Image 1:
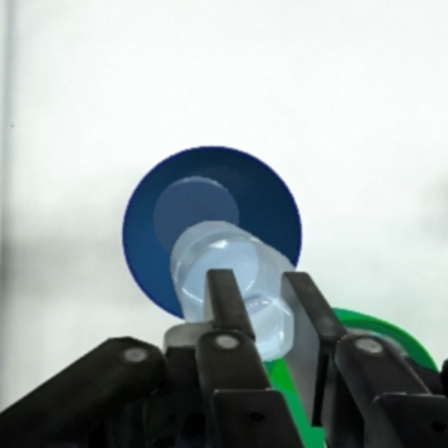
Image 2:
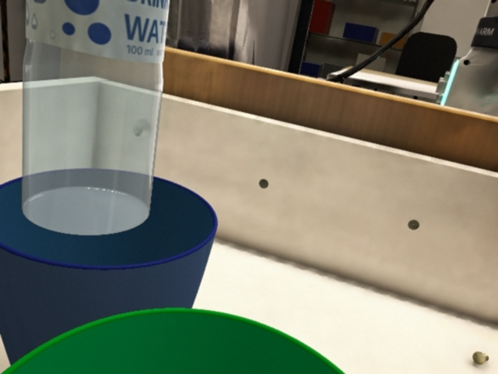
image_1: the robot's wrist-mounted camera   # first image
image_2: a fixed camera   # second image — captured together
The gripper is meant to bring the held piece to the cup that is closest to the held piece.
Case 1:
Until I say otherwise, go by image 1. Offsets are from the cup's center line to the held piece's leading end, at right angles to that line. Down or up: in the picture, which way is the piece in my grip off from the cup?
down
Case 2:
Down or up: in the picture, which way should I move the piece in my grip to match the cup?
up
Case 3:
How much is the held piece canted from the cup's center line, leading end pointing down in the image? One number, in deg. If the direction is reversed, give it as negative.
1
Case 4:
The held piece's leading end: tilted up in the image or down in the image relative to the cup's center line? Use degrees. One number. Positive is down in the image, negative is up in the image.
1
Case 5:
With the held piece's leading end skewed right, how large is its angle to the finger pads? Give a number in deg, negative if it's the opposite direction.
1
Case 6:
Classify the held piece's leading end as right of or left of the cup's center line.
Right
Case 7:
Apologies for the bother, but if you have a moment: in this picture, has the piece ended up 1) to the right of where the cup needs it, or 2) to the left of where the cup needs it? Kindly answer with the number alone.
1
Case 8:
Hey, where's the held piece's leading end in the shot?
[214, 264]
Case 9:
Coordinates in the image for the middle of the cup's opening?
[211, 235]
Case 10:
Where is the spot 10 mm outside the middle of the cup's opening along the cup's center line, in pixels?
[214, 238]
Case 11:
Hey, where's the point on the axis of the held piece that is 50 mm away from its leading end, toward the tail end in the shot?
[229, 284]
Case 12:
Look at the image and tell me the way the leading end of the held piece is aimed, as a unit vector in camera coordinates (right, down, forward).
[0.05, 0.00, 1.00]
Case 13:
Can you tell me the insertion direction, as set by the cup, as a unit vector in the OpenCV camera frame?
[0.04, -0.01, 1.00]
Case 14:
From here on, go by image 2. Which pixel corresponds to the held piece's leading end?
[88, 211]
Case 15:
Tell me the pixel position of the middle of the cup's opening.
[107, 206]
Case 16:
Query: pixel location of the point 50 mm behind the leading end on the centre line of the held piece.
[97, 48]
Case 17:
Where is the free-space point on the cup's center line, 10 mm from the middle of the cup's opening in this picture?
[108, 180]
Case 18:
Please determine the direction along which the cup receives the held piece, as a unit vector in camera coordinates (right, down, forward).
[-0.18, 0.92, 0.34]
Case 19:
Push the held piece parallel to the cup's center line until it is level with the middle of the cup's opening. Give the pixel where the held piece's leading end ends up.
[88, 219]
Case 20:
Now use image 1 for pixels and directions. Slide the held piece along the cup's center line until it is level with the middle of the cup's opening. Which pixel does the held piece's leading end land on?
[213, 262]
